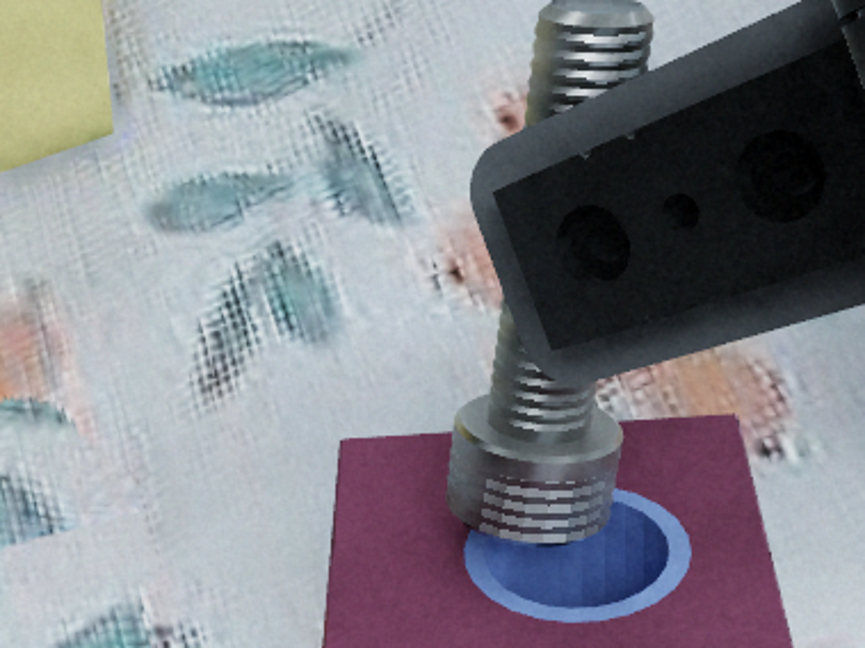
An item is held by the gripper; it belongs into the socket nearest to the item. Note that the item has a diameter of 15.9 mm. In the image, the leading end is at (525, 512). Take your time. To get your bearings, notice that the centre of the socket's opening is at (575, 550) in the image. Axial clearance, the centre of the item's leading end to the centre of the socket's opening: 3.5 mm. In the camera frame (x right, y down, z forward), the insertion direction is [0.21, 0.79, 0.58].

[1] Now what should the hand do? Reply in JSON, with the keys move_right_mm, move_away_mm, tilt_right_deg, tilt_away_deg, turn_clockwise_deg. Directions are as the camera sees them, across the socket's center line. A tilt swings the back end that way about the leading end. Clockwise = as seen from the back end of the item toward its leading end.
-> {"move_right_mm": 4.6, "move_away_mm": -2.0, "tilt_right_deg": -9, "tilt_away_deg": -10, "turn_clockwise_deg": 0}
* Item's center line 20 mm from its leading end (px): (552, 325)
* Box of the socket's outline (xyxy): [484, 495, 669, 608]
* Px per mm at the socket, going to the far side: 6.4
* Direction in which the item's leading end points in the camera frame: [0.02, 0.88, 0.48]
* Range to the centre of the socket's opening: 17.0 cm
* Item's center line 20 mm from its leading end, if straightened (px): (516, 343)
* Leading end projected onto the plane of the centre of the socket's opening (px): (527, 539)
